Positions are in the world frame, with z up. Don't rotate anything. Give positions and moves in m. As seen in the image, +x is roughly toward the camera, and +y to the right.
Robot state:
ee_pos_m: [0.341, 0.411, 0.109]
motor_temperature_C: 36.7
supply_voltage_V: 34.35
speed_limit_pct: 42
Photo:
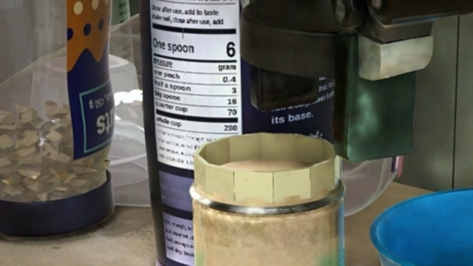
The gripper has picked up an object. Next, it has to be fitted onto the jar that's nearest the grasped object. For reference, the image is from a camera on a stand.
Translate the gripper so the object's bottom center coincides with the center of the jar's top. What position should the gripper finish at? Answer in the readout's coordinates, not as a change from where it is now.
[0.333, 0.393, 0.078]
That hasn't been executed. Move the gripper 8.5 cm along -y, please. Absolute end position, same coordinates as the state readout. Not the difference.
[0.341, 0.326, 0.109]
